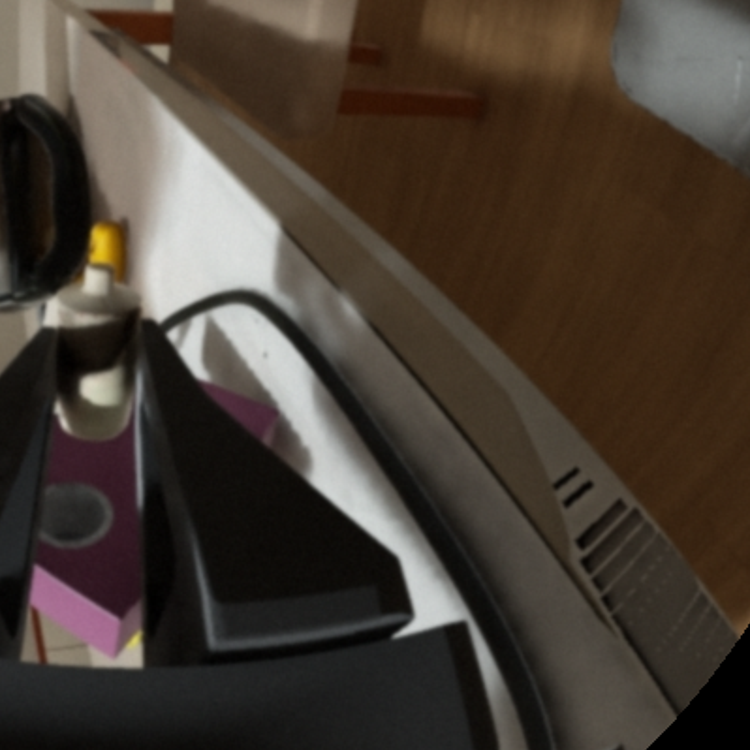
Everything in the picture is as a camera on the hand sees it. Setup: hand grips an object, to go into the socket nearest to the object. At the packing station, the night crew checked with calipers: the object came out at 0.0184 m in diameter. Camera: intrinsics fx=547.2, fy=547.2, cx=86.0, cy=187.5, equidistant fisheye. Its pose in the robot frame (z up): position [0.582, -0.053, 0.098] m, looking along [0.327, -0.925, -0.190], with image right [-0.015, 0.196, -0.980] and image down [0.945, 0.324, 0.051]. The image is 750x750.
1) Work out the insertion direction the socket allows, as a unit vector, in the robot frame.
[1.00, 0.00, 0.00]
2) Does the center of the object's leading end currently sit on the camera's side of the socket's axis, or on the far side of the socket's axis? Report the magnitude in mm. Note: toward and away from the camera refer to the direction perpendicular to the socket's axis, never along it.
camera's side, 0.4 mm
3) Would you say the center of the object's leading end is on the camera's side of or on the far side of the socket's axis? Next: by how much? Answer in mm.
camera's side, 0.4 mm
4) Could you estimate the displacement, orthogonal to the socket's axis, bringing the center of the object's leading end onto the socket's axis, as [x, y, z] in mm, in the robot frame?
[0.0, -1.5, 5.4]
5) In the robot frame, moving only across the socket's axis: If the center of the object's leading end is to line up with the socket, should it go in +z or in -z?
+z
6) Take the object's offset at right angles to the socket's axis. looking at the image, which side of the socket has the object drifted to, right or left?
right
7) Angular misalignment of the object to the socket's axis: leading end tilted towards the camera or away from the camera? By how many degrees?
towards, 7 degrees
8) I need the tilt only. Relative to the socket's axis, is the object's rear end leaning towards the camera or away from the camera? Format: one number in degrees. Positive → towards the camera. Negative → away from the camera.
-7
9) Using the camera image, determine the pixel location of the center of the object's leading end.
[93, 421]
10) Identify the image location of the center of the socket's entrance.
[69, 513]
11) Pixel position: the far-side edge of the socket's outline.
[70, 487]
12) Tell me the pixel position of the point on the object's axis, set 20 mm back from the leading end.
[97, 347]
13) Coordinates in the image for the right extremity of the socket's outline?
[105, 514]
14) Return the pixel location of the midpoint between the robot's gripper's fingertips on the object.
[97, 344]
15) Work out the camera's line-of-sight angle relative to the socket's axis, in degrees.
37 degrees
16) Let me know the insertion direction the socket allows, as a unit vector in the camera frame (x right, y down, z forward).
[-0.01, 0.94, 0.33]
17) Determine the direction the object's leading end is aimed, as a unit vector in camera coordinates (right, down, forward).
[-0.03, 0.98, 0.22]
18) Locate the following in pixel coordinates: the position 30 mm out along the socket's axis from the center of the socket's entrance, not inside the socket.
[69, 440]
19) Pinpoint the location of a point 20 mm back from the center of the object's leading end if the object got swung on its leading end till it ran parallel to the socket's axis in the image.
[95, 353]
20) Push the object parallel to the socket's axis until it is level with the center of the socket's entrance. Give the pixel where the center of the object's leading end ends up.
[90, 515]
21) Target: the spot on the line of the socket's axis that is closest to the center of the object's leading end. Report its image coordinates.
[69, 419]
